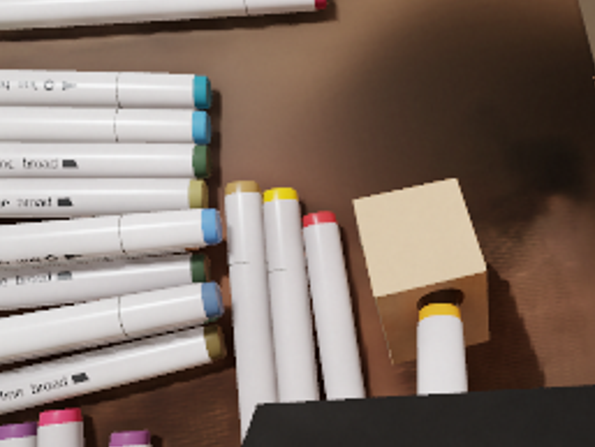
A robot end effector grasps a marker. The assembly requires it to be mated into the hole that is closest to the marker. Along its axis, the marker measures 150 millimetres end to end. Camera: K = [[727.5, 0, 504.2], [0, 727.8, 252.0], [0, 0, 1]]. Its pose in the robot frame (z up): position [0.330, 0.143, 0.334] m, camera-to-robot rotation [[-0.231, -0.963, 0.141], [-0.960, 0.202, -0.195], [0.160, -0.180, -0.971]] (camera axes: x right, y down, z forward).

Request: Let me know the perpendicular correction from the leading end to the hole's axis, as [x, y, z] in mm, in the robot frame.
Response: [1.7, -1.0, 3.3]
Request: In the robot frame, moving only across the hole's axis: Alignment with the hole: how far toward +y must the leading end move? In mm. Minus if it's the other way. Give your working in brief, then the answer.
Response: Move to the right ≈ 1.4 mm, along [0.05, -0.99, 0.10]
Move further from the camera ≈ -3.6 mm, along [-0.45, -0.11, -0.88]
y: 1.4 × -0.99 + -3.6 × -0.11 = -1.0 mm
Answer: -1.0
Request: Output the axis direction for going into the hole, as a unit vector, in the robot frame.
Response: [0.89, 0.00, -0.46]
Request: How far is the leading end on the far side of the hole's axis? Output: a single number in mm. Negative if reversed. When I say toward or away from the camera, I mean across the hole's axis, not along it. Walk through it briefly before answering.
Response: Leading end at (439, 312), hole at (440, 301)
Gap along the axis ≈ 1.9 mm
Pushed straight in, it lands at (438, 307)
Its miss has a component of 5.4 px further from the camera
Scale that way ≈ 1.53 px/mm
Offset = 5.4 / 1.53 = 3.5 mm
Answer: +3.5
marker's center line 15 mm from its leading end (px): (441, 349)
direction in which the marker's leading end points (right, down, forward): [-0.09, -0.79, 0.60]
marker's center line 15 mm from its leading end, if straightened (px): (449, 348)
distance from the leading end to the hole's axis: 3.8 mm
